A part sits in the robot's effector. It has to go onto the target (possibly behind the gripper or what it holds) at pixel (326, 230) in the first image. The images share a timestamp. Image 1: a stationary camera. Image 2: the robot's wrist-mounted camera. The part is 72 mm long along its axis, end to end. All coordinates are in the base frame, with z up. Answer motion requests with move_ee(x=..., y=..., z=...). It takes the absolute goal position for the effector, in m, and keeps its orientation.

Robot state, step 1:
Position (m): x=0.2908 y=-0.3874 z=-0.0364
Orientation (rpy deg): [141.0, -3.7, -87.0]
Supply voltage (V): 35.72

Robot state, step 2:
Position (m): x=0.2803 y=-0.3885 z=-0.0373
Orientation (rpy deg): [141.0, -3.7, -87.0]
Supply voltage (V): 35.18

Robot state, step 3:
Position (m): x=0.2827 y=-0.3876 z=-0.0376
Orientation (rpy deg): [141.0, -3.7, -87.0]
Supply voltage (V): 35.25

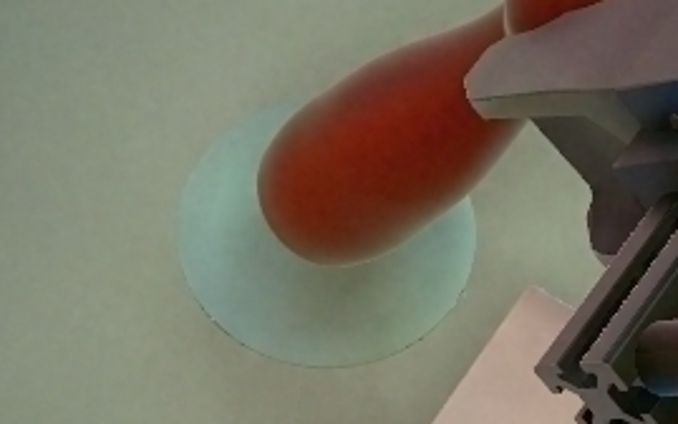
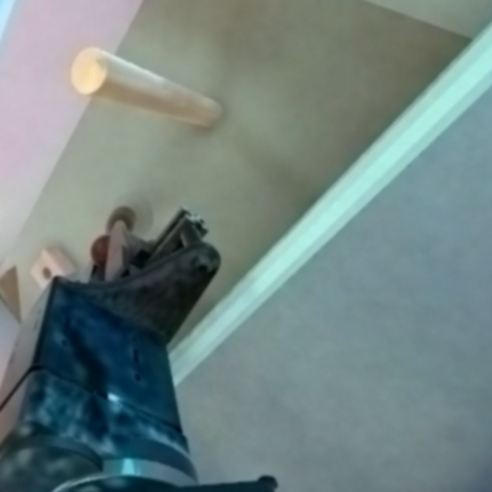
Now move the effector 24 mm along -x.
move_ee(x=0.2587, y=-0.3876, z=-0.0376)

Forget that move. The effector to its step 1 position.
move_ee(x=0.2908, y=-0.3874, z=-0.0364)
